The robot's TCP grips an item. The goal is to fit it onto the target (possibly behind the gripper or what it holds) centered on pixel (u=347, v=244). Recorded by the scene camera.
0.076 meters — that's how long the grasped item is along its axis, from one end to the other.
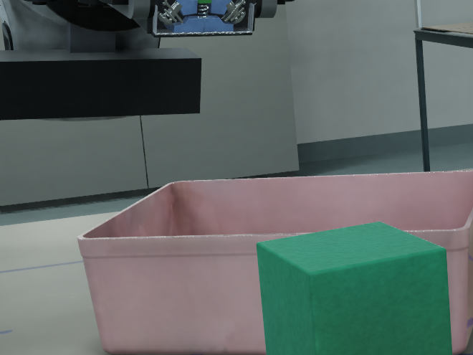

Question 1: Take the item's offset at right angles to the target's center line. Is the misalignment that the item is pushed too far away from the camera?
Yes
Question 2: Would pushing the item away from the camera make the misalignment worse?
Yes
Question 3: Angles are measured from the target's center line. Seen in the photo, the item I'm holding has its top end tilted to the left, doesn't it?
No
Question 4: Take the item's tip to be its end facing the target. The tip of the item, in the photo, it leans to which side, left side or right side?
left
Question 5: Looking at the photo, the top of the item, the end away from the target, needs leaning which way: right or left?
left
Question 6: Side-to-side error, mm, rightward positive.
-43.7 mm
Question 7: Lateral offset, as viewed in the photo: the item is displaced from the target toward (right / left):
Left
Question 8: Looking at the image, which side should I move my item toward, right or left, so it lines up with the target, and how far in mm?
Right, 43.7 mm
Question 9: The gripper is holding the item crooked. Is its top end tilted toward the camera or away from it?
toward
